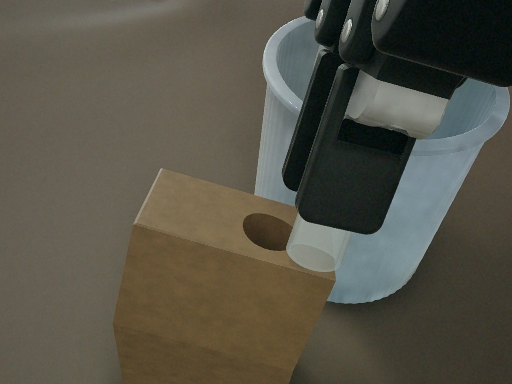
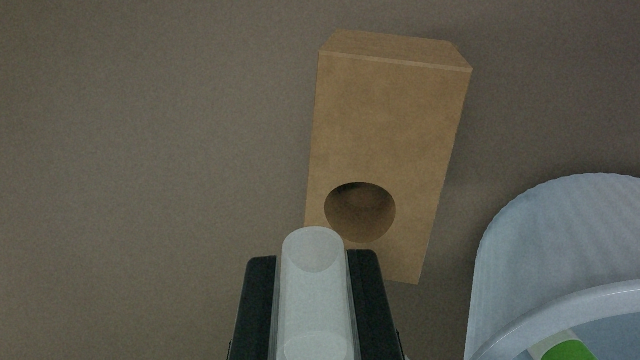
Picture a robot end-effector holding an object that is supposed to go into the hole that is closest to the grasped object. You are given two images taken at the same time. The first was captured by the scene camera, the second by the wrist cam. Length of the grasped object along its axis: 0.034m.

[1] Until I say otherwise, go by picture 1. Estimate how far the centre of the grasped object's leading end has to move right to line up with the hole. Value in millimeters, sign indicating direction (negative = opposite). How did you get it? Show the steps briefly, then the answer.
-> Leading end at (312, 257), hole at (270, 231)
Gap along the axis ≈ 2.6 mm
Pushed straight in, it lands at (309, 264)
Its miss has a component of 48.1 px right
Scale that way ≈ 3.52 px/mm
Offset = 48.1 / 3.52 = 13.7 mm
Answer: -13.7
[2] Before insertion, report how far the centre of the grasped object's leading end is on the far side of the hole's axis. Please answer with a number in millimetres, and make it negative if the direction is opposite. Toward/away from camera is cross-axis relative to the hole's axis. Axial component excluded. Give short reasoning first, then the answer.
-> Picture 1: leading end at (312, 257), hole at (270, 231)
Picture 2: leading end at (313, 250), hole at (359, 212)
Let g be the gap along the axis, d the offset away from picture 1's camera, and s the offset to the right in picture 1
s ≈ 13.7 mm
In picture 1 it looks -2.5 mm out along the axis: 0.83 g + 0.55 d - 0.03 s = -2.5
In picture 2 it looks -10.7 mm across the axis (right is positive): 0.97 d - 0.24 s = -10.7
Solving: g = 2.5 mm, d = -7.6 mm
Answer: -7.6
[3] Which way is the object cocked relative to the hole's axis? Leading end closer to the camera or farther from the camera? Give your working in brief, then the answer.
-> If it were straight, the object would be seen about 56° from end-on
It's seen about 65° from end-on
Its back end leans 65 - 56 = 9° farther from the camera, so its leading end points closer to the camera
Answer: closer
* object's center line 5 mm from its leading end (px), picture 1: (318, 241)
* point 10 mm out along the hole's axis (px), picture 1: (280, 204)
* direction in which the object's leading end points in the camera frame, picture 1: [-0.26, 0.90, 0.35]
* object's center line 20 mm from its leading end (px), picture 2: (314, 306)
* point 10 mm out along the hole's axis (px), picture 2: (357, 235)
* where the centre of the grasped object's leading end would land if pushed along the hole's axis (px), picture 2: (314, 245)
